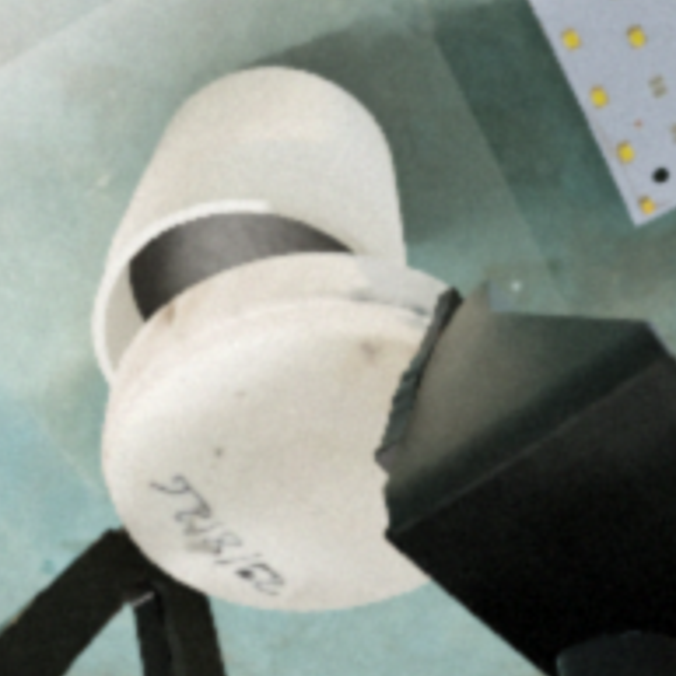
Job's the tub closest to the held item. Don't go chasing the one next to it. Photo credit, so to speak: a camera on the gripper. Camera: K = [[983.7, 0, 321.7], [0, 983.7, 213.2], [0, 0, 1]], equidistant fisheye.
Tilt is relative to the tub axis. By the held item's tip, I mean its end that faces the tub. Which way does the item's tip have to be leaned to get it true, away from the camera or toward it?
Away
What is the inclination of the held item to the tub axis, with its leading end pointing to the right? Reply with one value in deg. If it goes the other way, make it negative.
-6
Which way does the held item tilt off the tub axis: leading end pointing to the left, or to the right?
left
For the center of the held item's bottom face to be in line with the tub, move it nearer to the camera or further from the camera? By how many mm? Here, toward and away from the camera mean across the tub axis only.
nearer, 2.4 mm
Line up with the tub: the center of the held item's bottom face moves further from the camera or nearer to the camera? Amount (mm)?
nearer, 2.4 mm
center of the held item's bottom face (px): (312, 418)
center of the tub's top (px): (249, 344)
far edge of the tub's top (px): (240, 466)
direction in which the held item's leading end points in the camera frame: [-0.08, -0.51, 0.85]
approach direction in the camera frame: [0.02, -0.43, 0.90]
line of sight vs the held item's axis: 43°
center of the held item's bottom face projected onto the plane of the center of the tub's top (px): (314, 363)
